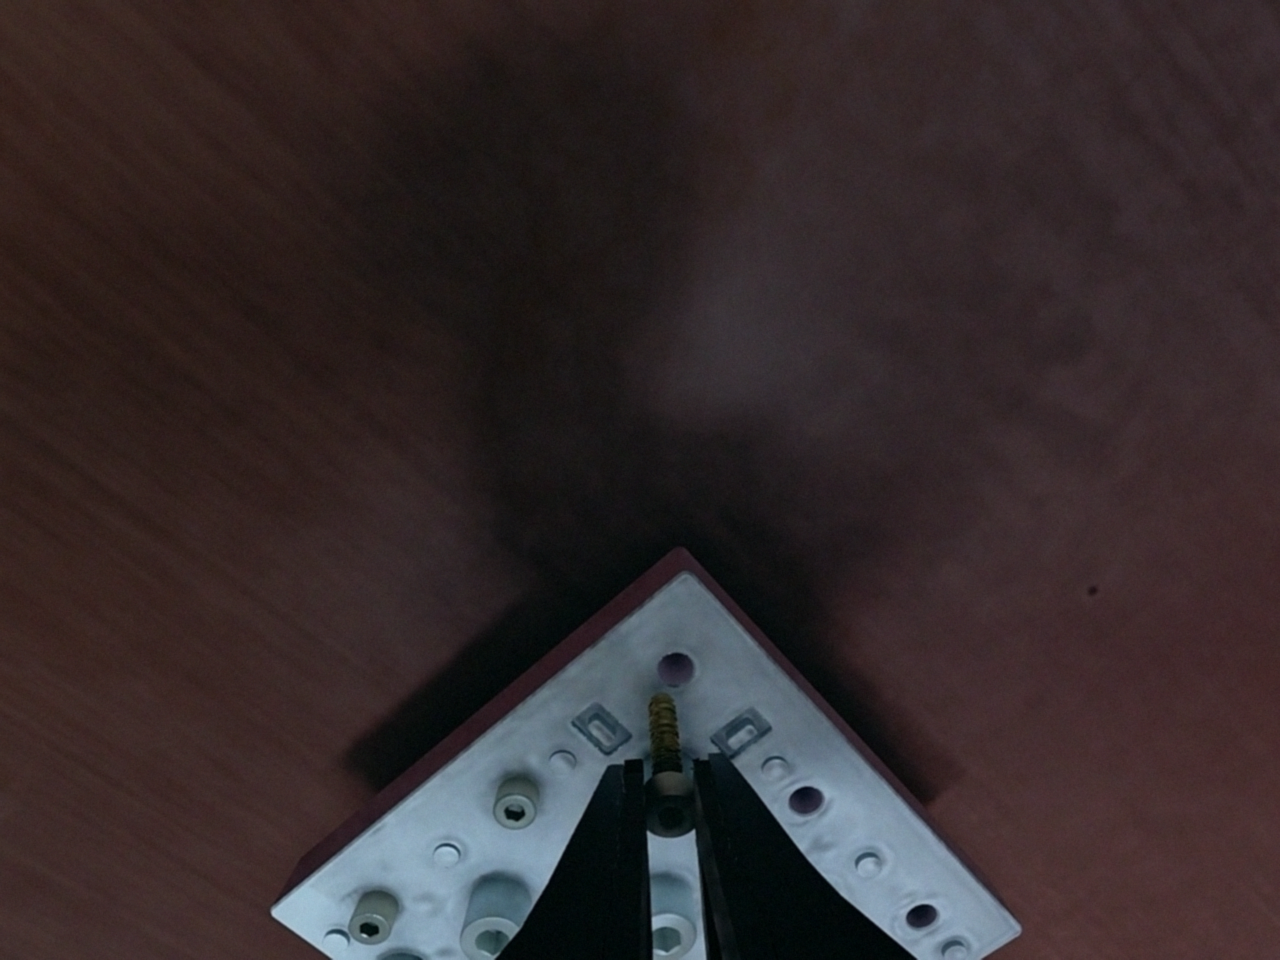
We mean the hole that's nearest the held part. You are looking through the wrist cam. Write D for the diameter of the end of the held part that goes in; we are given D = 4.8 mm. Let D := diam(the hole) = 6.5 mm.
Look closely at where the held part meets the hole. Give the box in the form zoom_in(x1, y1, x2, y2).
zoom_in(550, 580, 810, 840)
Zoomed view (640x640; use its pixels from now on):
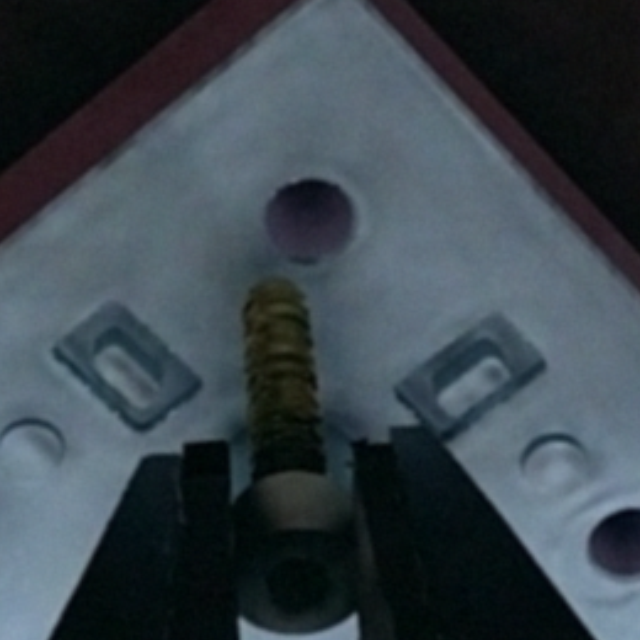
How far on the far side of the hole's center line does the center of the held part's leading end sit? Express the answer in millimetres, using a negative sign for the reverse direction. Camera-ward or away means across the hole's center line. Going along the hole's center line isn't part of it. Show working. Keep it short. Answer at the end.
Leading end at (273, 296), hole at (309, 221)
Gap along the axis ≈ 1.9 mm
Pushed straight in, it lands at (271, 280)
Its miss has a component of 53.5 px to the far side
Scale that way ≈ 11.89 px/mm
Offset = 53.5 / 11.89 = 4.5 mm
Answer: 4.5
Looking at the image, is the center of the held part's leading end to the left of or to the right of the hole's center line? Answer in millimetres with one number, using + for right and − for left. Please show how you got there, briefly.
Leading end at (273, 296), hole at (309, 221)
Gap along the axis ≈ 1.9 mm
Pushed straight in, it lands at (271, 280)
Its miss has a component of 45.2 px left
Scale that way ≈ 13.61 px/mm
Offset = 45.2 / 13.61 = 3.3 mm
Answer: -3.3
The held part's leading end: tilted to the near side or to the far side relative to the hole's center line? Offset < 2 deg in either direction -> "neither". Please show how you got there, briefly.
Leading end at (273, 296)
20 mm back along its center line: (292, 519)
If it were straight, that would be at (296, 501)
The difference has a component of 18.7 px to the far side
At about 13.8 px/mm, that's 18.7 / 13.8 = 1.4 mm
Its rear end leans asin(1.4 / 20) = 4° that way, so its leading end points to the near side
Answer: Near side
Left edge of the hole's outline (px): (264, 227)
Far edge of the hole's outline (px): (314, 260)
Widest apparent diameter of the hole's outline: 90 px
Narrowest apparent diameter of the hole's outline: 78 px
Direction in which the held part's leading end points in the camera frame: [-0.02, -0.33, 0.94]
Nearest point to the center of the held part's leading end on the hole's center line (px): (311, 236)
